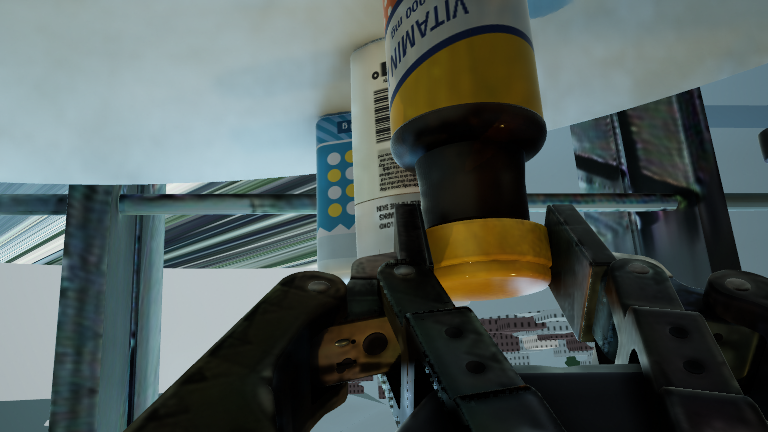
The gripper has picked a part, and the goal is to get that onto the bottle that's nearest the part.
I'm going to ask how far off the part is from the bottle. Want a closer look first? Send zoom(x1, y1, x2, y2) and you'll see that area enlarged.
zoom(370, 150, 570, 350)
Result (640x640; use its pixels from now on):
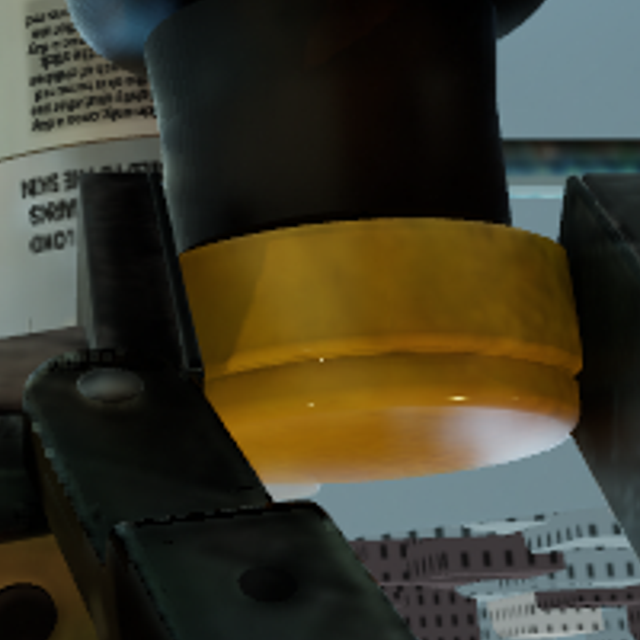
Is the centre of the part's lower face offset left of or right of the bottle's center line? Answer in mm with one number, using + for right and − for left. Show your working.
Leading end at (345, 284), bottle at (340, 256)
Gap along the axis ≈ 3.1 mm
Pushed straight on, it lands at (342, 252)
Its miss has a component of 2.1 px right
Scale that way ≈ 10.97 px/mm
Offset = 2.1 / 10.97 = 0.2 mm
Answer: 0.2
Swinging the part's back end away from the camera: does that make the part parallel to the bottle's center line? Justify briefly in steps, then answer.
If it were straight, the part would be seen about 77° from end-on
It's seen about 75° from end-on
Its back end leans 77 - 75 = 2° toward the camera, so its leading end points away from the camera
Answer: Yes
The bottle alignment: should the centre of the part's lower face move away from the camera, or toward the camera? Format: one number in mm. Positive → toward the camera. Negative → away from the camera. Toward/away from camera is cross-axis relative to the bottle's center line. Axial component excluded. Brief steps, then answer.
Leading end at (345, 284), bottle at (340, 256)
Gap along the axis ≈ 3.1 mm
Pushed straight on, it lands at (342, 252)
Its miss has a component of 4.2 px toward the camera
Scale that way ≈ 2.55 px/mm
Offset = 4.2 / 2.55 = 1.6 mm
Answer: -1.6
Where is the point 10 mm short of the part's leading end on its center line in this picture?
(355, 391)
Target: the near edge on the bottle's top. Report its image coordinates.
(336, 212)
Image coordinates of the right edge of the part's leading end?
(569, 265)
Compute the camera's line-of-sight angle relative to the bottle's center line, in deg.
76°
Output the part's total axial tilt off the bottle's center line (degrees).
2°
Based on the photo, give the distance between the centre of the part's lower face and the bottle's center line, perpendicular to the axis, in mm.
1.7 mm
